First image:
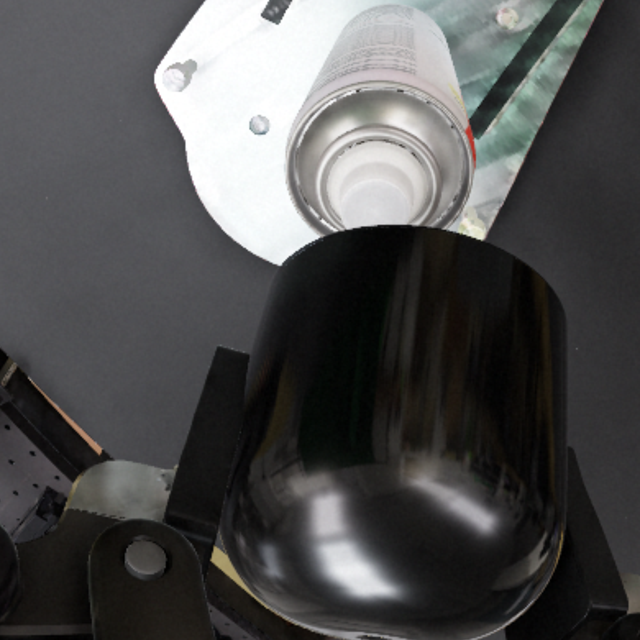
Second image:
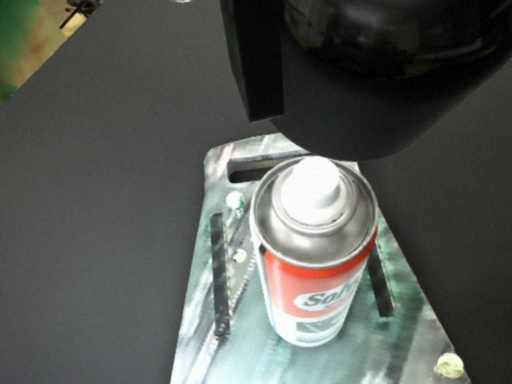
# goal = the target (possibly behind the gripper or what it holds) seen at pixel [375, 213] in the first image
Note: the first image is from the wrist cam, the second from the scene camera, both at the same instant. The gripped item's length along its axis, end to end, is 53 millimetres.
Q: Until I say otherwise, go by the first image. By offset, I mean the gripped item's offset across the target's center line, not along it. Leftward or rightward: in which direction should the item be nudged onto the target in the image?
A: Leftward
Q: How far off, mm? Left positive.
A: -8.6 mm
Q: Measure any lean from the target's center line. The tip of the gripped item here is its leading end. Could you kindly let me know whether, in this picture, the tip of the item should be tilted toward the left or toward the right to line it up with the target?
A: The tip should be tilted toward the left.
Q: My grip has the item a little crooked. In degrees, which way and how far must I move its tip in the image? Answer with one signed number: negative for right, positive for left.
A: 7°
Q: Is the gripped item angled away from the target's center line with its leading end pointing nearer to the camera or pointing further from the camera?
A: Nearer
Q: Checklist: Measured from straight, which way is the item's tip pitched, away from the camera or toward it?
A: The tip is pitched 19° toward the camera.
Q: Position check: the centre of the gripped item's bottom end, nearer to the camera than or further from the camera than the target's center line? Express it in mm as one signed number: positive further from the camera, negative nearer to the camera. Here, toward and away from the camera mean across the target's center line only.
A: 0.3
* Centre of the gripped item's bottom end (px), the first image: (415, 329)
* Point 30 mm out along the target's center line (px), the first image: (369, 282)
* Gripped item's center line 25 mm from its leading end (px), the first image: (397, 461)
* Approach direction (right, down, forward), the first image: [-0.08, -0.62, 0.78]
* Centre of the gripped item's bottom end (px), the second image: (350, 65)
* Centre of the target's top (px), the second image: (316, 174)
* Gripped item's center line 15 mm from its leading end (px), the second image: (365, 32)
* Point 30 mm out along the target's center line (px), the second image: (320, 117)
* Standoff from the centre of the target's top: 44.6 mm
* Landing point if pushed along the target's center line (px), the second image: (335, 162)
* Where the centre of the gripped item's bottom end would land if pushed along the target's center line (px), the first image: (412, 215)
